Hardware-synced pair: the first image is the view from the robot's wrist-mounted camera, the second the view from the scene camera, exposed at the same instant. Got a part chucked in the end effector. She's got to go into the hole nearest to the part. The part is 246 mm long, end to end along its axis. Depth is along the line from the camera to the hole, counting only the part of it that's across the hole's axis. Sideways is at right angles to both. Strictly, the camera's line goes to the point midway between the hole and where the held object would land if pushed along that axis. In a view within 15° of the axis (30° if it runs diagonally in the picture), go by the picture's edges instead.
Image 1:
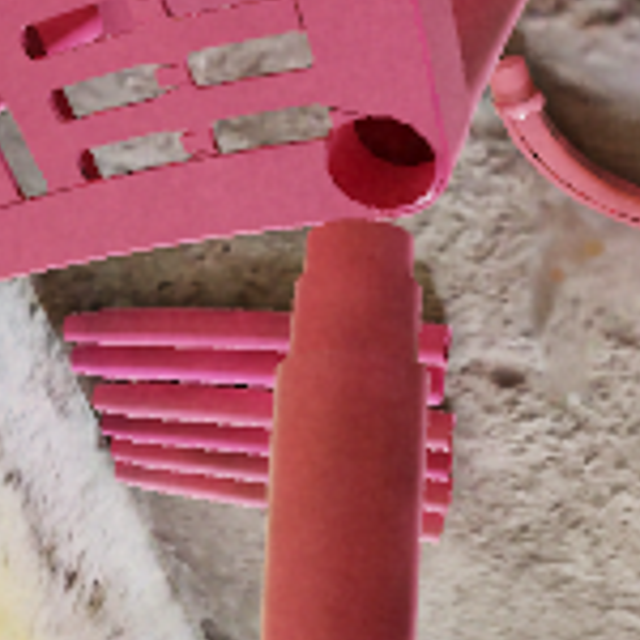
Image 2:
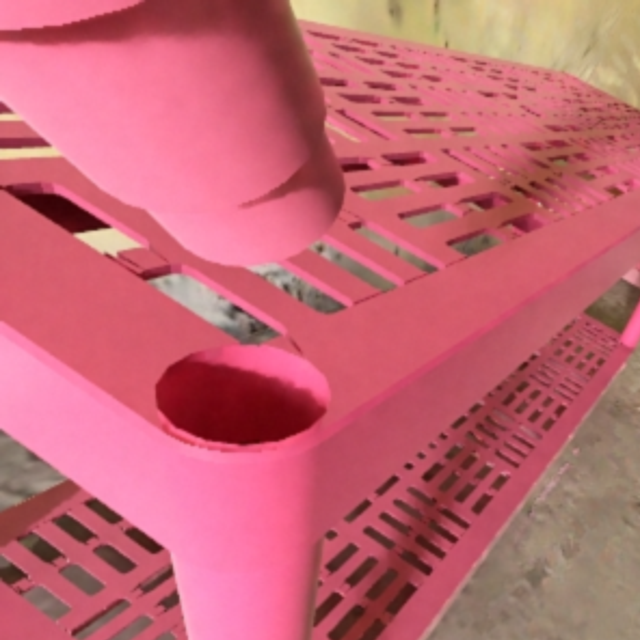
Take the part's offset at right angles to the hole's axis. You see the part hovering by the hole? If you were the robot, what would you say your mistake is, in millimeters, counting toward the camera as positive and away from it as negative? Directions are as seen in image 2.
+3.4 mm

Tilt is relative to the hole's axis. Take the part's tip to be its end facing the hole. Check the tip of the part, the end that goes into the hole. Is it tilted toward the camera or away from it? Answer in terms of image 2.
Away from it

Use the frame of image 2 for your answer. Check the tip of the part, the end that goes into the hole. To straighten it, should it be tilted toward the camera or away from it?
Toward the camera

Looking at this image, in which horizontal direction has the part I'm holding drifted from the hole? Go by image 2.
To the right.

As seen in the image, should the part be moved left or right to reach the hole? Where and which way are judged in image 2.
Left

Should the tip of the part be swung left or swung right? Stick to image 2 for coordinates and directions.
It should be swung left.

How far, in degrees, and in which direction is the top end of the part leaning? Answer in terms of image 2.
25° to the left
